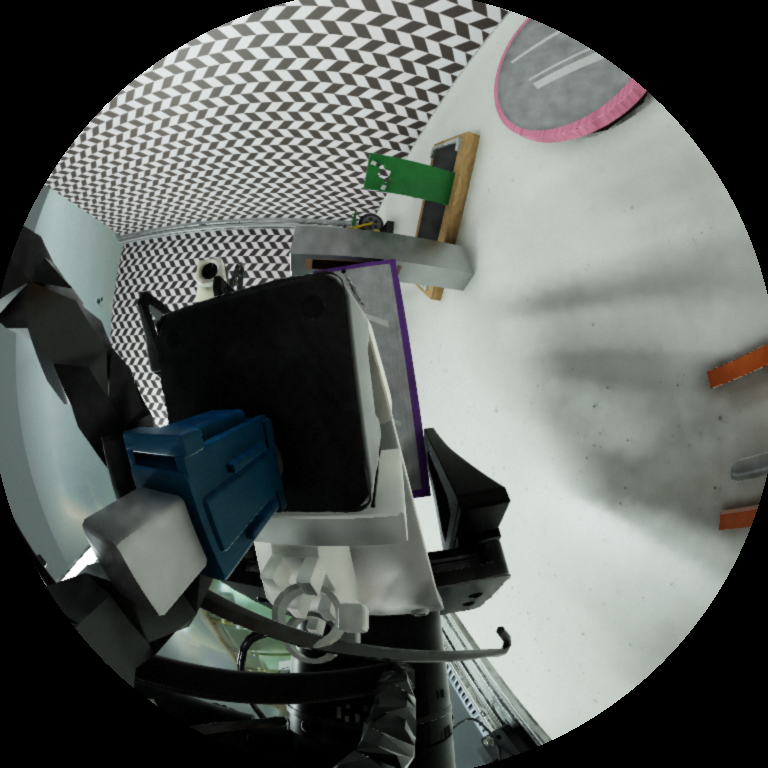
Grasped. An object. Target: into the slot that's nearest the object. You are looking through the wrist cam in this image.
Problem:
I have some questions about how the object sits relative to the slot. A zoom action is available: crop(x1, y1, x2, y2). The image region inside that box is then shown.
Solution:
crop(300, 200, 450, 350)
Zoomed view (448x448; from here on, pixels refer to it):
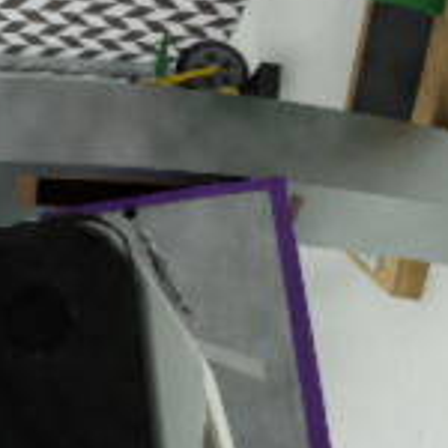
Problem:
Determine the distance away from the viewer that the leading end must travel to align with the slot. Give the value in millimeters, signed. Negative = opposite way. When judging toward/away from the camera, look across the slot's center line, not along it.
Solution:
2.2
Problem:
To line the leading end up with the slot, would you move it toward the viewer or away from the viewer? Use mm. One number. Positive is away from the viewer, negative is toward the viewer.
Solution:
2.2
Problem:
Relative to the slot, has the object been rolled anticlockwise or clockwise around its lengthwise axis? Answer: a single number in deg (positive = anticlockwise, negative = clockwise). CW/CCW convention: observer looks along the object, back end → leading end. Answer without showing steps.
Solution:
18
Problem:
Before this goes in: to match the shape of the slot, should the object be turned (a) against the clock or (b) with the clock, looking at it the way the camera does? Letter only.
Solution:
b
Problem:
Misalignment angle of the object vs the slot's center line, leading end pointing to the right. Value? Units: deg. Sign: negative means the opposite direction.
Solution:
-1
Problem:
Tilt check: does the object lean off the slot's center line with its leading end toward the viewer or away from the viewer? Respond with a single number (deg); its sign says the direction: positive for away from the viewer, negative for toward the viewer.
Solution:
-5
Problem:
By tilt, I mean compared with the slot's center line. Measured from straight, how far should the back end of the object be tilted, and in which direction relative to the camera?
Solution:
5°, toward the camera
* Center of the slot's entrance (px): x=161, y=198
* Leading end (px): x=161, y=202
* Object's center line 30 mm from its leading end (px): x=166, y=285
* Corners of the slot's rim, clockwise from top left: x=36, y=177, x=286, y=196, x=277, y=222, x=34, y=205
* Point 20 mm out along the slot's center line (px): x=163, y=246
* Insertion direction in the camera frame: [-0.10, -0.92, 0.39]
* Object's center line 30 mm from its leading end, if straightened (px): x=164, y=279
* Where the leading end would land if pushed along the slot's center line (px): x=160, y=192
